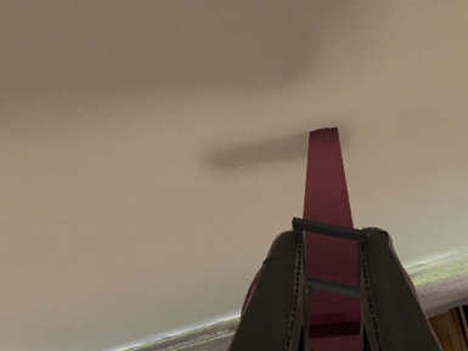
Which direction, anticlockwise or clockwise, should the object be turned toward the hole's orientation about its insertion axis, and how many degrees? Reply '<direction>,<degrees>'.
anticlockwise,16
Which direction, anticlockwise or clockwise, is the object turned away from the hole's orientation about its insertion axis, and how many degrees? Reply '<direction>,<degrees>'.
clockwise,16
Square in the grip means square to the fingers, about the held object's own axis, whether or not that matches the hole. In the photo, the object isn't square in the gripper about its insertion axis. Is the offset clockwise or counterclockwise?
Clockwise
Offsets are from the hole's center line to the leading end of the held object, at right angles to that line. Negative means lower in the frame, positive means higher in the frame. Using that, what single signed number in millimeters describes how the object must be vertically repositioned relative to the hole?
-1.9 mm
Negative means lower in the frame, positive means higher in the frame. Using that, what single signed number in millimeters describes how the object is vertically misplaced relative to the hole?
+1.9 mm
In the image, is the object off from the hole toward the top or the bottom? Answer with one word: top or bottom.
top
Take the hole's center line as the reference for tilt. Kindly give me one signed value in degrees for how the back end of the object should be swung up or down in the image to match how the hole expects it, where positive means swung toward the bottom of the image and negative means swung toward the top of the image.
+18°
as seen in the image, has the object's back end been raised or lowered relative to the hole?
it's been raised.
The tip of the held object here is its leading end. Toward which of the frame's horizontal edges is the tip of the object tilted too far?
Toward the bottom edge
